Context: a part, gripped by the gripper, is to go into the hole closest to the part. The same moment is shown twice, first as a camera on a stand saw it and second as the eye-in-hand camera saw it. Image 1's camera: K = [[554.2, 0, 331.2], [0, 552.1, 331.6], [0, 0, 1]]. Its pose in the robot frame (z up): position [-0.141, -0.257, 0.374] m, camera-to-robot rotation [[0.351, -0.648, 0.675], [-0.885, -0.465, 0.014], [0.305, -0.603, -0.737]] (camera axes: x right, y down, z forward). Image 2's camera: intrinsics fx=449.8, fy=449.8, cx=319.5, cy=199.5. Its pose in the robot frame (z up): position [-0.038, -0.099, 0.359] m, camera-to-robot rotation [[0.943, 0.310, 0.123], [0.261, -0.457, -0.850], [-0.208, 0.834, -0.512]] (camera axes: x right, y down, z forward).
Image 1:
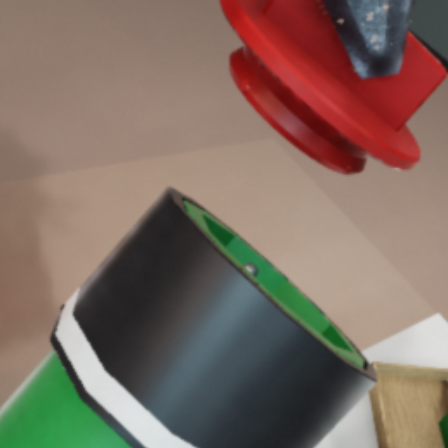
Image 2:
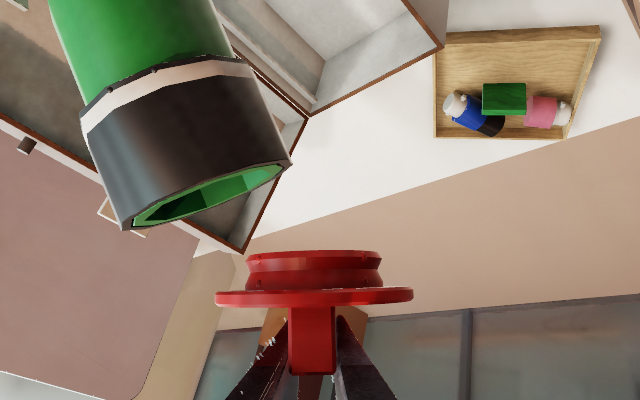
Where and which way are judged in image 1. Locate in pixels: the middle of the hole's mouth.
x=279, y=284
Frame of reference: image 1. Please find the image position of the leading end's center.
x=296, y=118
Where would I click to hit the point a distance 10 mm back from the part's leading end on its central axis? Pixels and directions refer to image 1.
x=322, y=84
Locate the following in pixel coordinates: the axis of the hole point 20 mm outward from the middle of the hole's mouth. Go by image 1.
x=341, y=218
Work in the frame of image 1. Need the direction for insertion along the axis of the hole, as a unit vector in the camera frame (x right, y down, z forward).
[-0.68, 0.73, 0.09]
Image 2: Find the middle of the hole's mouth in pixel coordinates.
x=210, y=196
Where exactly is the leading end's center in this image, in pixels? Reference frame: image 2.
x=313, y=255
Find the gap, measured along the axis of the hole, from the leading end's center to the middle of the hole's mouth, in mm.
31.5
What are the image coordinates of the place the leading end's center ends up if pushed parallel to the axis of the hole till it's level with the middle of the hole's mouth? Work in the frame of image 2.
x=273, y=160
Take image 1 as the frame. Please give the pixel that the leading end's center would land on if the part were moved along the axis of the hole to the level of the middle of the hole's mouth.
x=212, y=213
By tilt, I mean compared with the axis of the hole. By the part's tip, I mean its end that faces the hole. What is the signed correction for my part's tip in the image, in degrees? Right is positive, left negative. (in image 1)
-2°
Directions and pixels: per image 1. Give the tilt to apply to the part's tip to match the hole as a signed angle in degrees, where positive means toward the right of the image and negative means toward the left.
-2°
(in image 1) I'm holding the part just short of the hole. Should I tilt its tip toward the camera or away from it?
Toward the camera.
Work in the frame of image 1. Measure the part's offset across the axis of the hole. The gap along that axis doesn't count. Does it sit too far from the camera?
Yes.
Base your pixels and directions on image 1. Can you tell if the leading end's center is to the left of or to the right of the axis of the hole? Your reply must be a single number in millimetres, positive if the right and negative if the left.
-22.7
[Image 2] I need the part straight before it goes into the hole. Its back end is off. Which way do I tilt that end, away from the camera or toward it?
Away from the camera.
